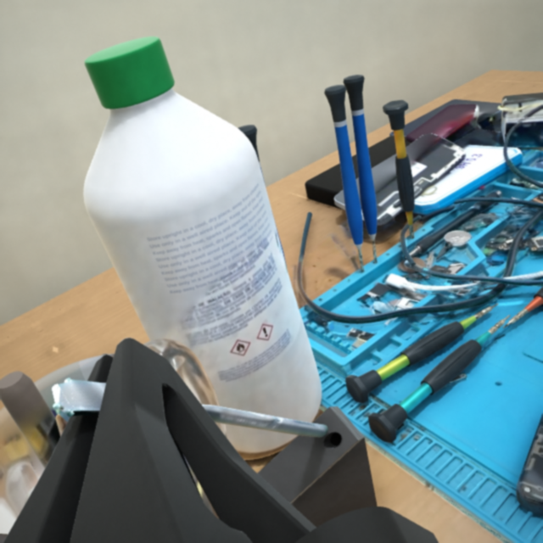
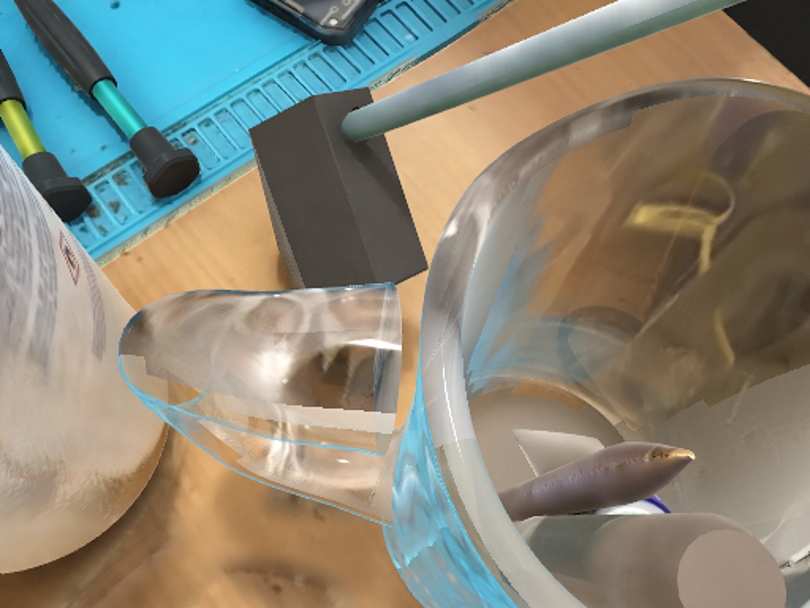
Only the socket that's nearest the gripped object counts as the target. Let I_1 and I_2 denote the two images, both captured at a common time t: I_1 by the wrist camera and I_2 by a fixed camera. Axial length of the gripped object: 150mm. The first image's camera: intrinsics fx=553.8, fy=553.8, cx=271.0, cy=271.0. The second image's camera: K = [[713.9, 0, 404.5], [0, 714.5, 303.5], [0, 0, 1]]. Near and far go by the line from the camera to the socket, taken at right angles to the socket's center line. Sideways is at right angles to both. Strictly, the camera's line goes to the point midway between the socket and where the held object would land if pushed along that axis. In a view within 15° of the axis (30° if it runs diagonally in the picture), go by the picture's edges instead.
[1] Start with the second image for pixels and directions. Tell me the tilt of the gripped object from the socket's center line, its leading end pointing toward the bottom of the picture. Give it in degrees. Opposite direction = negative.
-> -1
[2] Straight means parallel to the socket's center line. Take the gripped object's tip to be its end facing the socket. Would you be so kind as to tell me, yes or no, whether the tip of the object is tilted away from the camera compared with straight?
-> Yes
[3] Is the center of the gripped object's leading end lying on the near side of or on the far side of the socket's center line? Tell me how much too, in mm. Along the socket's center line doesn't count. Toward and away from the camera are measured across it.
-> 5 mm to the near side
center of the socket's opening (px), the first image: [332, 440]
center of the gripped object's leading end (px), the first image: [323, 431]
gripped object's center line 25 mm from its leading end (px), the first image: [301, 427]
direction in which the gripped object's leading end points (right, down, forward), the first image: [0.40, 0.31, 0.86]
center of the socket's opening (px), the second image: [360, 124]
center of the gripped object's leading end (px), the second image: [347, 129]
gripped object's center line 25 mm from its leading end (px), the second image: [422, 98]
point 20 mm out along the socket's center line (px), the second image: [429, 93]
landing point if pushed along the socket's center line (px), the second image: [345, 130]
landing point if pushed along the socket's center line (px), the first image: [323, 431]
